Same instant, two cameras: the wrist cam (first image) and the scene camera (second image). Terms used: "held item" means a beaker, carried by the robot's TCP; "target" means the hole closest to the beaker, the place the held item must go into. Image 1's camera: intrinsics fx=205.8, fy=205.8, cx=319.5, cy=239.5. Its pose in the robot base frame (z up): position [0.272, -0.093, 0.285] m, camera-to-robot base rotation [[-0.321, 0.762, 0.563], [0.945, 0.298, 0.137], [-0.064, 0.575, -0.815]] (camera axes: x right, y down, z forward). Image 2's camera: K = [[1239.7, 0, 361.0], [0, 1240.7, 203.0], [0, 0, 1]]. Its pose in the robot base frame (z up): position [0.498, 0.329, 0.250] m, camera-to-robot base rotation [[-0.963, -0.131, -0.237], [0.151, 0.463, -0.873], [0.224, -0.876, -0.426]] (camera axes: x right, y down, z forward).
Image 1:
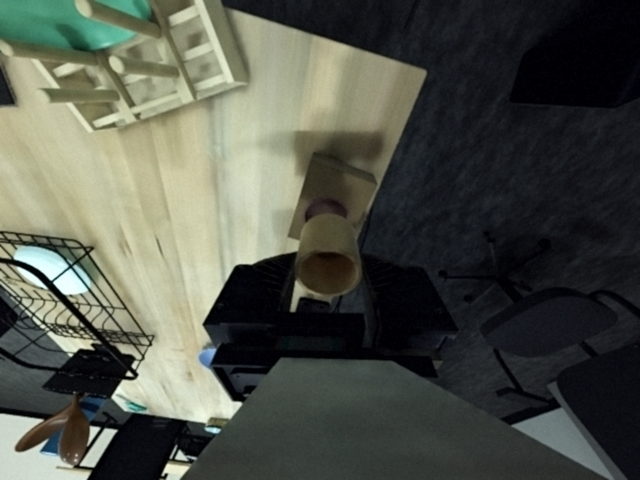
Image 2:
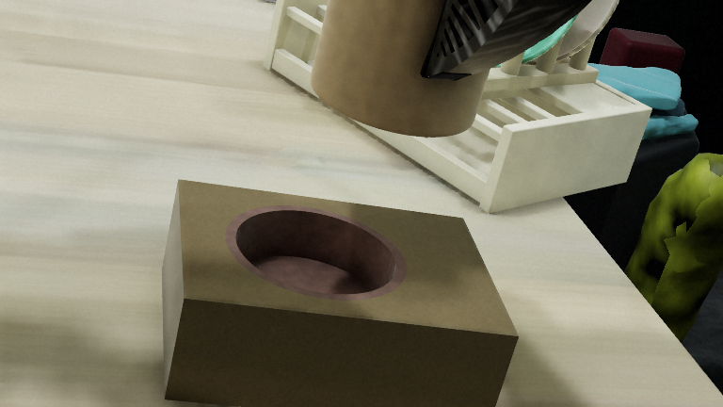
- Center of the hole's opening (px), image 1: [326, 219]
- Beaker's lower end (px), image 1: [328, 237]
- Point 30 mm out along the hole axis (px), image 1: [325, 230]
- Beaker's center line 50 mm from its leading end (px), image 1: [327, 269]
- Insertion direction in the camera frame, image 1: [0.06, -0.58, 0.82]
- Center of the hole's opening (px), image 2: [316, 250]
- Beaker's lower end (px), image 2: [392, 99]
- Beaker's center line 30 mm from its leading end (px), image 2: [414, 17]
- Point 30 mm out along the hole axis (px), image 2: [334, 176]
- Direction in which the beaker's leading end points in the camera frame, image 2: [-0.23, 0.86, 0.45]
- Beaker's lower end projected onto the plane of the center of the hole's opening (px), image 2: [352, 254]
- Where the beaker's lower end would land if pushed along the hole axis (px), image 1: [329, 210]
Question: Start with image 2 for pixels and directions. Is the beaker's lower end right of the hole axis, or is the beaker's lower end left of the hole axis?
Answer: Right
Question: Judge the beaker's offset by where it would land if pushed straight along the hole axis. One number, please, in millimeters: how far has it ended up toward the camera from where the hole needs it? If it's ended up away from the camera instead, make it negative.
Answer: -3.5 mm
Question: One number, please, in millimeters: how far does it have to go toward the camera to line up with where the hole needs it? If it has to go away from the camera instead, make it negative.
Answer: +3.5 mm
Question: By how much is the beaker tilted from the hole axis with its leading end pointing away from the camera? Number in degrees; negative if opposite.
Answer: 1
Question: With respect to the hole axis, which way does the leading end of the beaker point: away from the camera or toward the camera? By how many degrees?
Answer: Away, 1°
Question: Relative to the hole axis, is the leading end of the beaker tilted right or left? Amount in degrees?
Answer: Left, 1°
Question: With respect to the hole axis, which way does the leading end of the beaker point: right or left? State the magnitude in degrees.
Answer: Left, 1°
